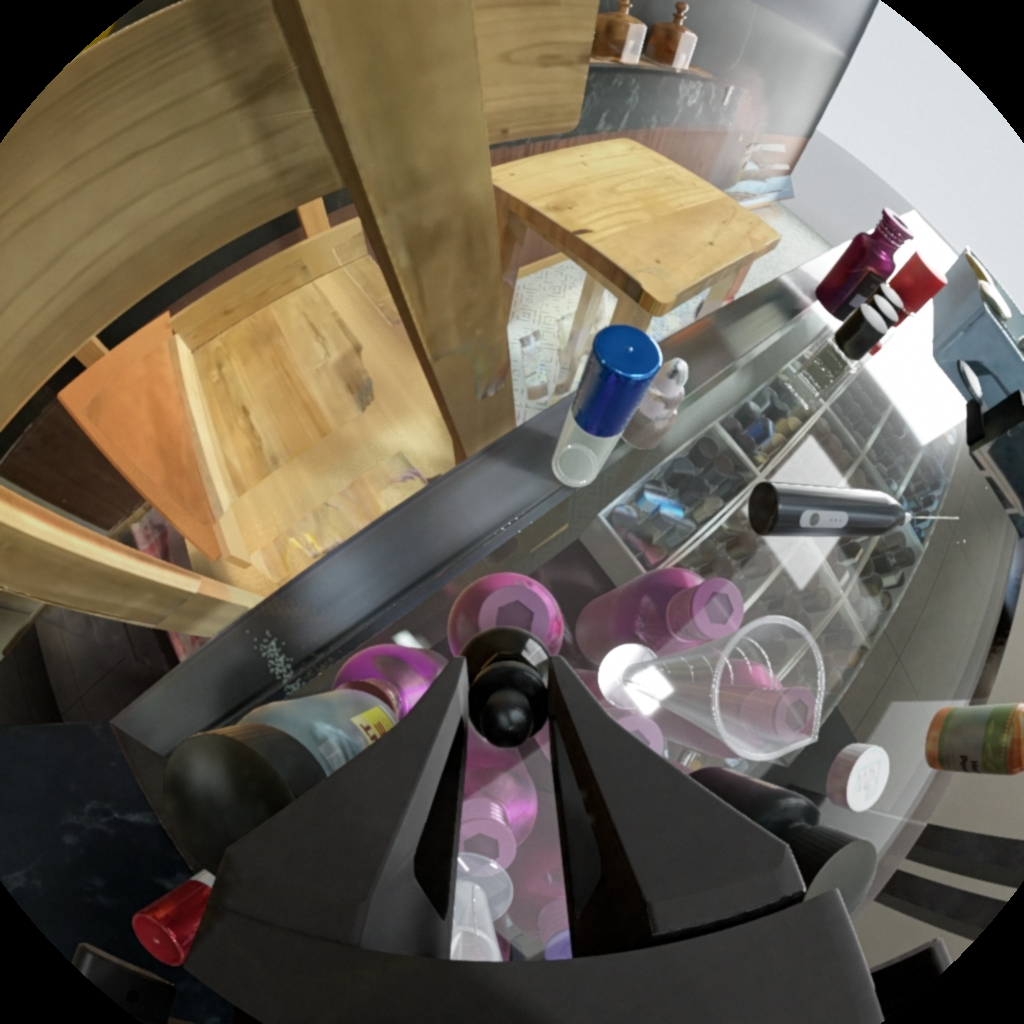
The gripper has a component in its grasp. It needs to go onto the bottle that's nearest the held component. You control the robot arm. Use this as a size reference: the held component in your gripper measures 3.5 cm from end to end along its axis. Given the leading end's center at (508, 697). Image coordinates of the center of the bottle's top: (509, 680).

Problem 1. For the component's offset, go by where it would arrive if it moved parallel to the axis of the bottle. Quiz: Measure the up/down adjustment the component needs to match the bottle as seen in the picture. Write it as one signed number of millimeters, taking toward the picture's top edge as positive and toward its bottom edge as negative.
+4.9 mm

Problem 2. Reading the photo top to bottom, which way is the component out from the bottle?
Toward the bottom

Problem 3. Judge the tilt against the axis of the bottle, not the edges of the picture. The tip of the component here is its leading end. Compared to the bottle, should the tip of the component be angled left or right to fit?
Left.

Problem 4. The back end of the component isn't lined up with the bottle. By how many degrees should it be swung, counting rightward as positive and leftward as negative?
+4°

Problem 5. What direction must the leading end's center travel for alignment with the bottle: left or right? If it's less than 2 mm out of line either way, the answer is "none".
none

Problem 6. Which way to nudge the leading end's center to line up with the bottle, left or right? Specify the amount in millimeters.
right, 0.4 mm

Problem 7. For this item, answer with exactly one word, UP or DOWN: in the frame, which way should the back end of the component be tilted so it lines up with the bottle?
UP
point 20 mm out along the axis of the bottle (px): (514, 685)

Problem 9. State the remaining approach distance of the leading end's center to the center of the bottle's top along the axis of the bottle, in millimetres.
Unclear when looking along the axis: probably 0 to 12 mm. A look from the side would help.
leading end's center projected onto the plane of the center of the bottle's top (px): (508, 697)
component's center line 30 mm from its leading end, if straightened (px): (516, 711)
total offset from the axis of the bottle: 4.9 mm
